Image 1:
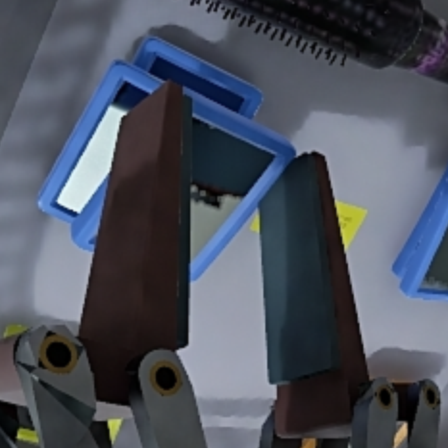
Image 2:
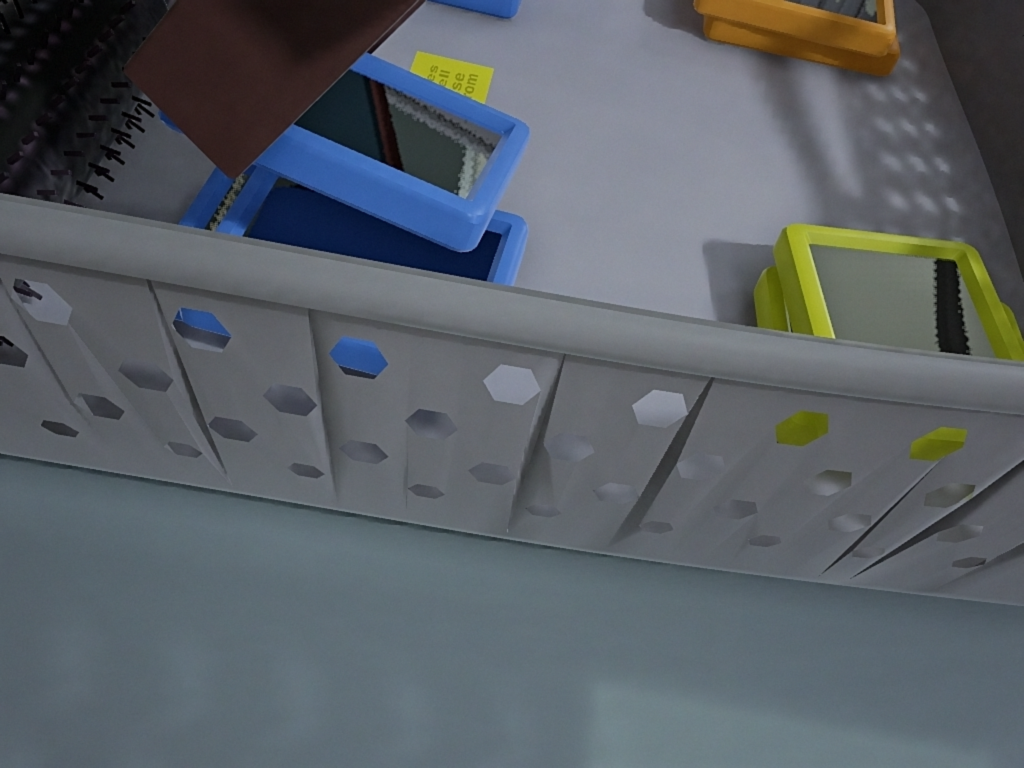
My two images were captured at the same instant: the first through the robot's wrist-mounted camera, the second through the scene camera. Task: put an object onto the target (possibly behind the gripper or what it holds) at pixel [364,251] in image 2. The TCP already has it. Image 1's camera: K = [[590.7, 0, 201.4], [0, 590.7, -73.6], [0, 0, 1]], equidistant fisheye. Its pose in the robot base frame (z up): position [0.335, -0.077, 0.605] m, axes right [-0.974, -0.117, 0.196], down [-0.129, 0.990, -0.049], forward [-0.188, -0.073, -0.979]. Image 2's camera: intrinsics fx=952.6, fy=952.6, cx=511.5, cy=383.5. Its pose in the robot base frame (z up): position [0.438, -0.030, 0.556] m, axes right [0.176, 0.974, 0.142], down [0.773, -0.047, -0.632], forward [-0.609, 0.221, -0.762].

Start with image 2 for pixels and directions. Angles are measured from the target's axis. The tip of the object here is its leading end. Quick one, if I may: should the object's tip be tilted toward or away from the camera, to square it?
Away

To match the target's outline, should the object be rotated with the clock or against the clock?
against

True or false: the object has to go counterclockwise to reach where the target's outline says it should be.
True.

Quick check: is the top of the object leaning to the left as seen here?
No.

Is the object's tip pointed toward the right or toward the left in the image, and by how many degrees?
Toward the left, 13°

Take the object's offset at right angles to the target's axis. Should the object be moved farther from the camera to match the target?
No

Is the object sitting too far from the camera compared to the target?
Yes
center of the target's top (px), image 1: [135, 167]
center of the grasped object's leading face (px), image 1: [180, 186]
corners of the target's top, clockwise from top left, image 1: [118, 58], [239, 122], [152, 263], [32, 207]
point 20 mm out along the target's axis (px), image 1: [142, 193]
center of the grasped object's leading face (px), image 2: [356, 142]
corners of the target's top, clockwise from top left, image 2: [266, 147], [534, 218], [479, 376], [167, 290]
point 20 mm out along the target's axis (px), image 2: [367, 159]
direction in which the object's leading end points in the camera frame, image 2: [-0.34, 0.73, 0.60]
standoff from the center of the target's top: 15 mm
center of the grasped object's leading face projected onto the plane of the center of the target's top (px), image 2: [355, 211]
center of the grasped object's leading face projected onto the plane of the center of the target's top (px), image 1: [172, 167]

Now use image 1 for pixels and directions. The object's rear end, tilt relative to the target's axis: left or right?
right
